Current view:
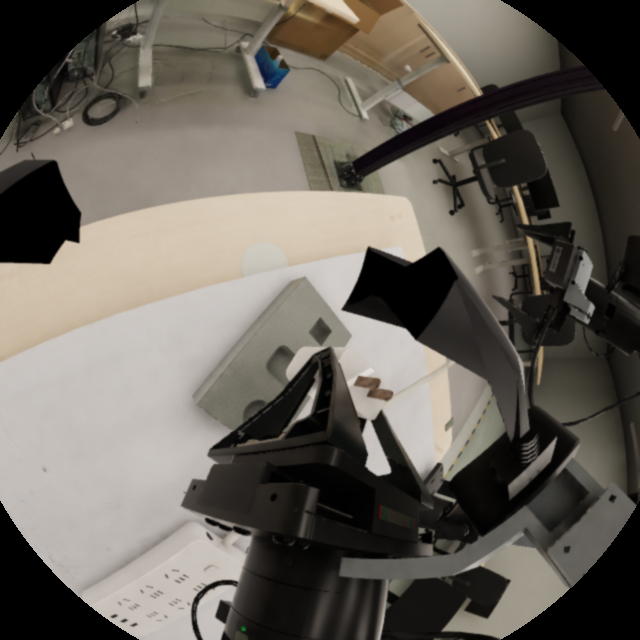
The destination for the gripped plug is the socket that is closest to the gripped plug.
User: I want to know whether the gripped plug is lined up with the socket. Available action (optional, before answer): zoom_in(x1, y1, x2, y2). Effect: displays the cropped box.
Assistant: zoom_in(240, 240, 450, 450)
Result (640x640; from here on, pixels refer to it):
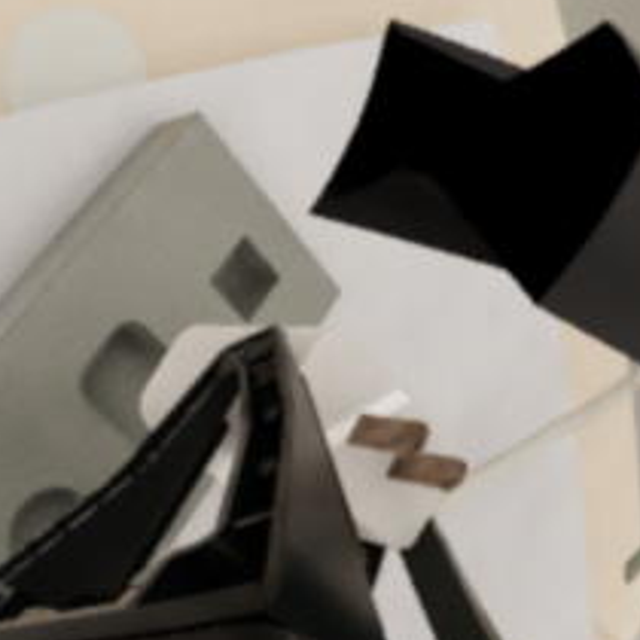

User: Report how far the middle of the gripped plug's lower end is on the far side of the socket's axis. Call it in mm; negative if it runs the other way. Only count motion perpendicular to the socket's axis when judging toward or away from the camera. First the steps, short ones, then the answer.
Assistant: Leading end at (227, 419), socket at (155, 401)
Gap along the axis ≈ 45.7 mm
Pushed straight in, it lands at (133, 395)
Its miss has a component of 23.4 px closer to the camera
Scale that way ≈ 3.0 px/mm
Offset = 23.4 / 3.0 = 7.8 mm
Answer: -7.8

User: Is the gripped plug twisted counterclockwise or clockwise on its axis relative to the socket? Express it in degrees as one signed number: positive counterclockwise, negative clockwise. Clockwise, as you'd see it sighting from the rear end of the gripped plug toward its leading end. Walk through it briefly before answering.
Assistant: Across its leading end, its midline runs from (199, 466) to (254, 373)
Matched to the socket, that would run from (196, 463) to (257, 375)
So it's rolled about 5° counterclockwise
Answer: +5

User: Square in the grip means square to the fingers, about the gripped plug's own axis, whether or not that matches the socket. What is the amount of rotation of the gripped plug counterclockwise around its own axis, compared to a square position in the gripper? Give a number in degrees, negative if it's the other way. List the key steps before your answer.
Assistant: Across its leading end, its midline runs from (199, 466) to (254, 373)
Square in the fingers, that would run from (196, 463) to (258, 376)
So it's rolled about 5° counterclockwise
Answer: +5

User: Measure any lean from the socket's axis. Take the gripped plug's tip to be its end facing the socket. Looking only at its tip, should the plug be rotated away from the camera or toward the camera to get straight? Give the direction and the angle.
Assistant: Toward the camera, 3°

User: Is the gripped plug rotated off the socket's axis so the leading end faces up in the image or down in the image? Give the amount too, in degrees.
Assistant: down, 1°
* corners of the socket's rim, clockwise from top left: (130, 309), (231, 413), (180, 486), (69, 386)
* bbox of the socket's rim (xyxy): [69, 309, 231, 486]
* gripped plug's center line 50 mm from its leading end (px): (379, 447)
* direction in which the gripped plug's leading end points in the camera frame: [-0.57, 0.07, 0.81]
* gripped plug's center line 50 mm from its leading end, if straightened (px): (386, 453)
